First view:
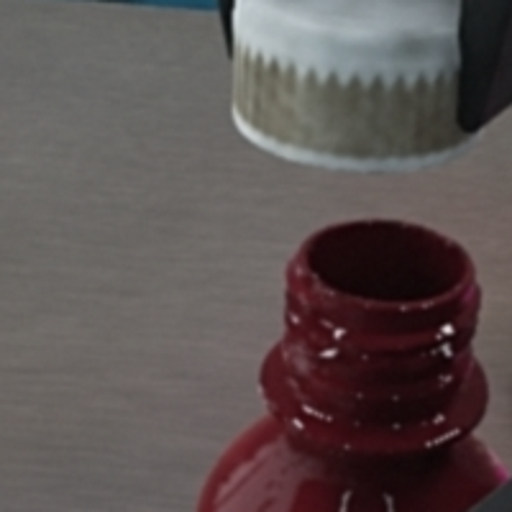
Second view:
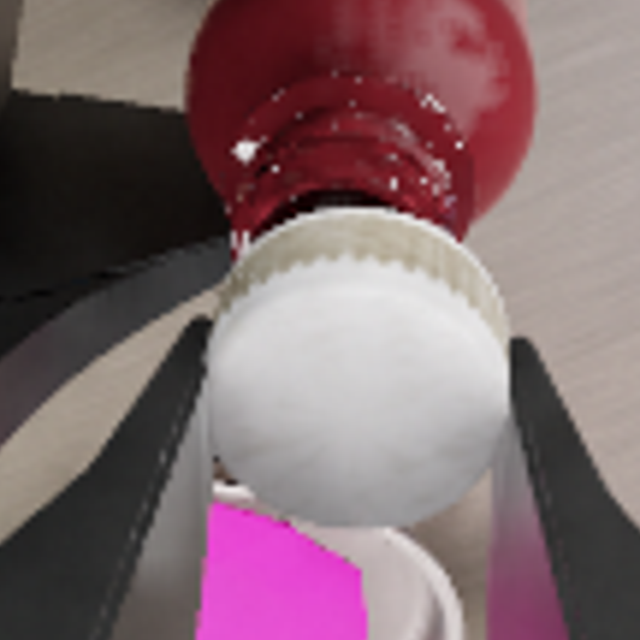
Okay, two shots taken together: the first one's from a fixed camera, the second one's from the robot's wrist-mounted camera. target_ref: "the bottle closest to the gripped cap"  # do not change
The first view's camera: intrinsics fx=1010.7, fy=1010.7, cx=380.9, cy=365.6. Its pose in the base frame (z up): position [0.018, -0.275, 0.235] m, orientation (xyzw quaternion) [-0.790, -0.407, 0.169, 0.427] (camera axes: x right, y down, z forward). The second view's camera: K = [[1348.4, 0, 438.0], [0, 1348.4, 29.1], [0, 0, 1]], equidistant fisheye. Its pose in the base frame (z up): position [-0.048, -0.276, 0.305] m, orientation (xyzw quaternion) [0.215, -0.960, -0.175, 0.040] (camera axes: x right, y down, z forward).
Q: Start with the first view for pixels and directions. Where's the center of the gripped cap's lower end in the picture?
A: [359, 118]
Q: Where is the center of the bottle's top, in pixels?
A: [386, 259]
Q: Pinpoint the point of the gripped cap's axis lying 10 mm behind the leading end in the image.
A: [364, 36]
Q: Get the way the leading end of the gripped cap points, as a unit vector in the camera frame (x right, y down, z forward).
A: [-0.07, 0.80, 0.60]
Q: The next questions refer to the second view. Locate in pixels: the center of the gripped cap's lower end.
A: [360, 335]
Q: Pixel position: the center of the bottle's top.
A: [338, 268]
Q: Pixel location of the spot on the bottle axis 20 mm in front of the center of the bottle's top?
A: [327, 365]
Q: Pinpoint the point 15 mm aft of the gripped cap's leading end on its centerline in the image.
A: [352, 420]
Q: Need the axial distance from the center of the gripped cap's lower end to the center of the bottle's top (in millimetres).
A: 20.3 mm
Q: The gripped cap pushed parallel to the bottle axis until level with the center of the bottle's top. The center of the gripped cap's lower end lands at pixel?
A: [369, 239]
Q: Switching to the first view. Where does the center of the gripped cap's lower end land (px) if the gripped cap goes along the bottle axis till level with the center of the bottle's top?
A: [348, 263]
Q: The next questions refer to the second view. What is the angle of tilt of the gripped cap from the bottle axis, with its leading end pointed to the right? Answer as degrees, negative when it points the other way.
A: 0
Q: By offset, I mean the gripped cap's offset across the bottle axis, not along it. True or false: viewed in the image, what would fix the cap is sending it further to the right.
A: False
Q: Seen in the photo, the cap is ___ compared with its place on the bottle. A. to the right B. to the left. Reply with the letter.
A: A
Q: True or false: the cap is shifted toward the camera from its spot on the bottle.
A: True
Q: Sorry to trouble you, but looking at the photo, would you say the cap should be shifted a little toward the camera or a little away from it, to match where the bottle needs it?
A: away
